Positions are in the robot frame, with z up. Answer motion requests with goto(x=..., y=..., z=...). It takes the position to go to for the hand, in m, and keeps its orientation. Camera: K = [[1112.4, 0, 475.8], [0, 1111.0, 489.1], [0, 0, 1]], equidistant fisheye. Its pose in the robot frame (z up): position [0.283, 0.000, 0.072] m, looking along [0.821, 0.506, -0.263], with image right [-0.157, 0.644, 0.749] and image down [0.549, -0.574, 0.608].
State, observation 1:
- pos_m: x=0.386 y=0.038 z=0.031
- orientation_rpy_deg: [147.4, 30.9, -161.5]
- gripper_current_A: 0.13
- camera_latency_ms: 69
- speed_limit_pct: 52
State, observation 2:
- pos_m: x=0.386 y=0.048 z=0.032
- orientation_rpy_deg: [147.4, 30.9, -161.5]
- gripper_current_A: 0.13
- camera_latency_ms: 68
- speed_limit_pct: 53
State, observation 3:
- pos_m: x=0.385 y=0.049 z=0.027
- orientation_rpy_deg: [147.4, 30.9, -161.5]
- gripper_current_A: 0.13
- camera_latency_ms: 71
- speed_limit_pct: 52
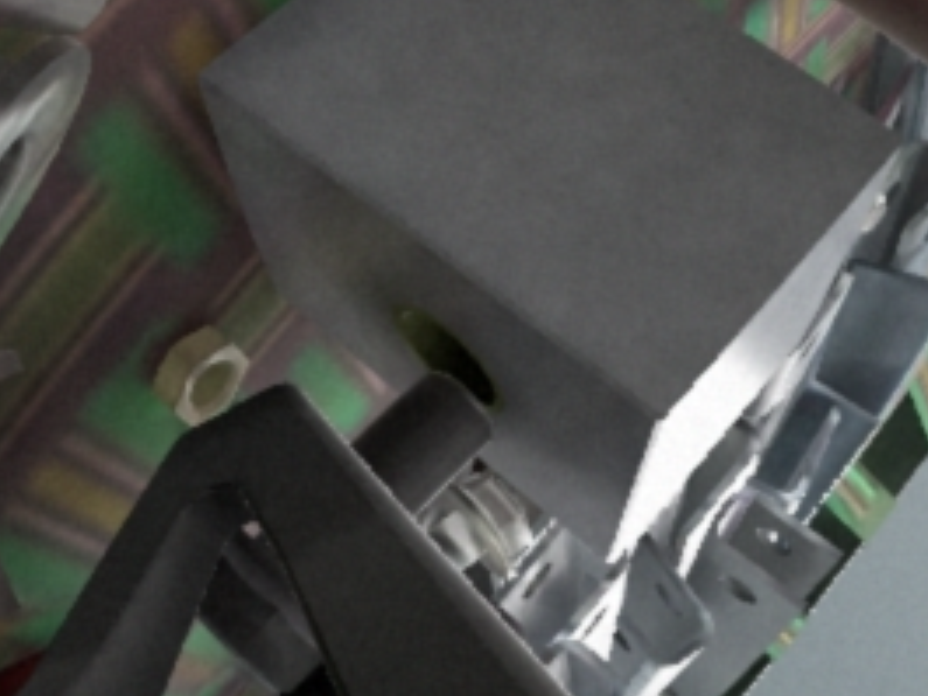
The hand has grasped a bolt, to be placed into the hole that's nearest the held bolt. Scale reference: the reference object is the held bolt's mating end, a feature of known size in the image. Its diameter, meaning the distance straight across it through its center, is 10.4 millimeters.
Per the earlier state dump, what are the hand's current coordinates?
x=0.385 y=0.049 z=0.027
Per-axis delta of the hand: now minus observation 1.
x=-0.001 y=0.011 z=-0.004
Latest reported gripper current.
0.13 A
